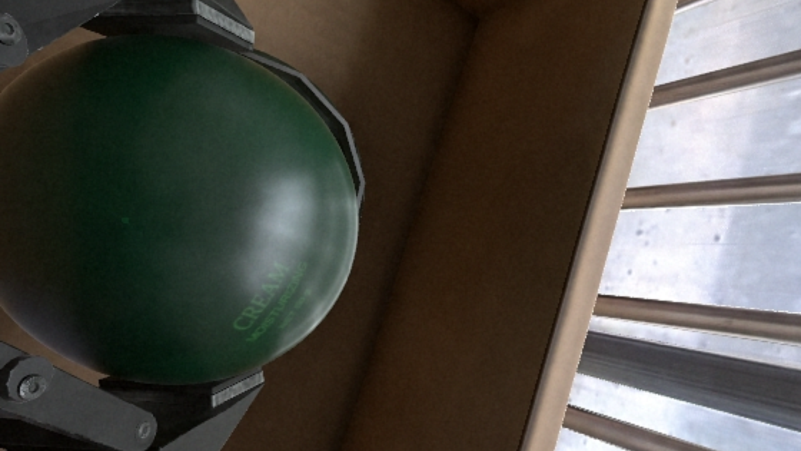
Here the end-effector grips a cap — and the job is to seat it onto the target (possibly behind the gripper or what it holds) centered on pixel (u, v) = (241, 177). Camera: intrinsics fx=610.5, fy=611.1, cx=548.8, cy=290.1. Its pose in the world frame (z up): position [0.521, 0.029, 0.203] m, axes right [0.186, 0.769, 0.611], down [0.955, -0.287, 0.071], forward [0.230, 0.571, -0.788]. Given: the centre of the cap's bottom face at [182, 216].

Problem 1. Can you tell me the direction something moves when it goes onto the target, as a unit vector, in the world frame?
[0.00, 0.00, -1.00]
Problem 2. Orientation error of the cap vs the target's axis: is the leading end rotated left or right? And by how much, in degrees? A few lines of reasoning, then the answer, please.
Leading end at [182, 216]
20 mm back along its center line: [146, 218]
If it were straight, that would be at [196, 213]
The difference has a component of 48.9 px left
At about 5.96 px/mm, that's 48.9 / 5.96 = 8.2 mm
Its tail end leans asin(8.2 / 20) = 24° that way, so its leading end points right
Answer: 24 degrees right
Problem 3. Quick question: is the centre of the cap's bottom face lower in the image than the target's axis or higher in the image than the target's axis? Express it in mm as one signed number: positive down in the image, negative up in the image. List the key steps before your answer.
Leading end at [182, 216], target at [241, 177]
Gap along the axis ≈ 27.4 mm
Pushed straight on, it lands at [167, 218]
Its miss has a component of 44.0 px down in the image
Scale that way ≈ 3.77 px/mm
Offset = 44.0 / 3.77 = 11.7 mm
Answer: 11.7
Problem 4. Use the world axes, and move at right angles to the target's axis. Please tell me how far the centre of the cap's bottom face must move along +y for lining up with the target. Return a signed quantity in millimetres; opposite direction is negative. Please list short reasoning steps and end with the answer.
Move right ≈ 17.8 mm, along [0.23, 0.97, 0.00]
Move down in the image ≈ -11.7 mm, along [0.97, -0.23, 0.00]
y: 17.8 × 0.97 + -11.7 × -0.23 = 20.0 mm
Answer: 20.0
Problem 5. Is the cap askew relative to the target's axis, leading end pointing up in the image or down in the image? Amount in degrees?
3 degrees up
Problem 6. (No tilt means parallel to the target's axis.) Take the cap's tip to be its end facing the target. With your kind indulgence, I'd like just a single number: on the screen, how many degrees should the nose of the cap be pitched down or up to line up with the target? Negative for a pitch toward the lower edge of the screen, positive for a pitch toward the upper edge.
-3°
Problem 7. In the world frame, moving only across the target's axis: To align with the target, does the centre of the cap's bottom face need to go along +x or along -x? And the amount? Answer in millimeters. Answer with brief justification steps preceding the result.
Move right ≈ 17.8 mm, along [0.23, 0.97, 0.00]
Move down in the image ≈ -11.7 mm, along [0.97, -0.23, 0.00]
x: 17.8 × 0.23 + -11.7 × 0.97 = -7.3 mm
Answer: 7.3 mm -x
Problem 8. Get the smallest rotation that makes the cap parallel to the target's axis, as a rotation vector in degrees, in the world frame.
[-24, 3, 0]
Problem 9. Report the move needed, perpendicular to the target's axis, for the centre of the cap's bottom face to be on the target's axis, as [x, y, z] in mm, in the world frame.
[-7.2, 20.0, 0.0]
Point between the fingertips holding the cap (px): [229, 211]
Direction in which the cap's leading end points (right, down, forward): [-0.23, -0.14, 0.96]
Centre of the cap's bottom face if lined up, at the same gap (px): [265, 168]
